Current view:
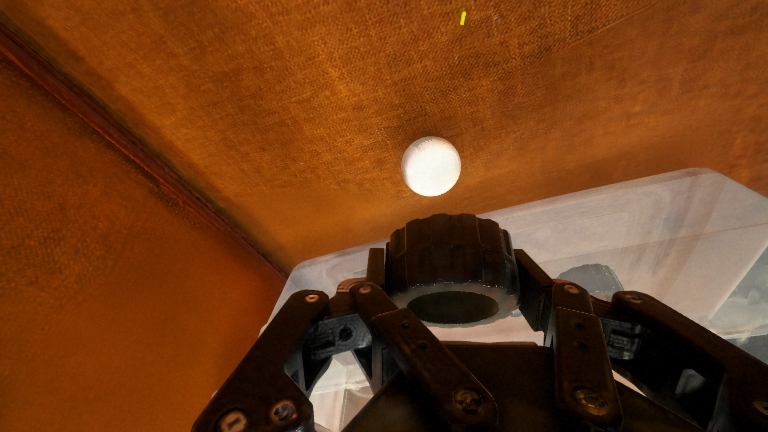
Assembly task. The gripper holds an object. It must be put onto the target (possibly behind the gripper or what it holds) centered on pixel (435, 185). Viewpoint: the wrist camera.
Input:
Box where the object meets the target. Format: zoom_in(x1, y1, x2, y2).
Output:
zoom_in(320, 100, 530, 310)
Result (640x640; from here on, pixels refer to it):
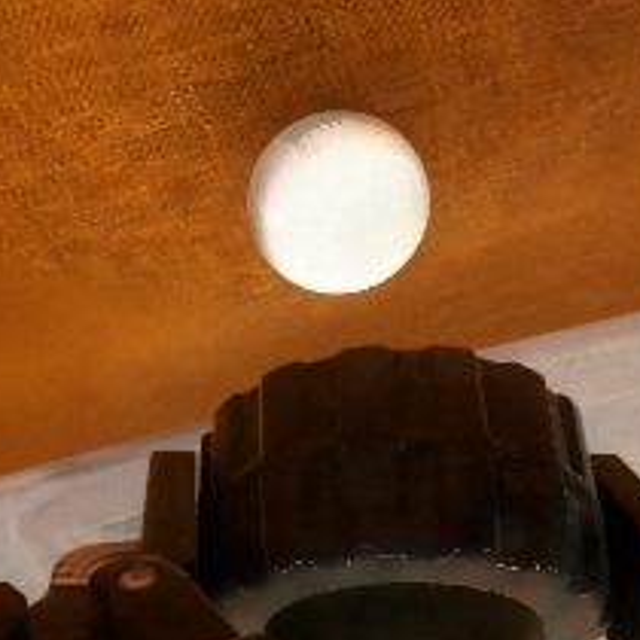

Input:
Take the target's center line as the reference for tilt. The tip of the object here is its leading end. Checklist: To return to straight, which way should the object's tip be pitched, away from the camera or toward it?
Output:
The tip should be pitched 5° away from the camera.

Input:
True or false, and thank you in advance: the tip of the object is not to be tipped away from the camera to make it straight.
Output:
False

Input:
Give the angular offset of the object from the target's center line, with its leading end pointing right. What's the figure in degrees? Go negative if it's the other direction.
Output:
8

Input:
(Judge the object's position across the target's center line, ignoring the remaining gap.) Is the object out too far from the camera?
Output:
Yes

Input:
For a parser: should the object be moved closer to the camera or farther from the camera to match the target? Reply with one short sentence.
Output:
It should be moved closer to the camera.

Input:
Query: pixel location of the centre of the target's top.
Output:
[352, 261]

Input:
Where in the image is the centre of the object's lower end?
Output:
[386, 450]

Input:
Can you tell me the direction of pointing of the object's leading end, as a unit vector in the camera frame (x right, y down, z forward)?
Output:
[0.05, -0.81, 0.59]

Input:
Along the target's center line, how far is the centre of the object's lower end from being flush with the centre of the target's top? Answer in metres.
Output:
0.043 m

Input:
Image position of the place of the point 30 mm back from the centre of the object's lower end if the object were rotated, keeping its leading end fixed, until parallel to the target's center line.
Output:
[428, 616]

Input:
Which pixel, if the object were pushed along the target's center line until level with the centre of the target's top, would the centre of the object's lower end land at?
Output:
[342, 277]

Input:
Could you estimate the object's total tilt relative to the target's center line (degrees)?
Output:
10 deg
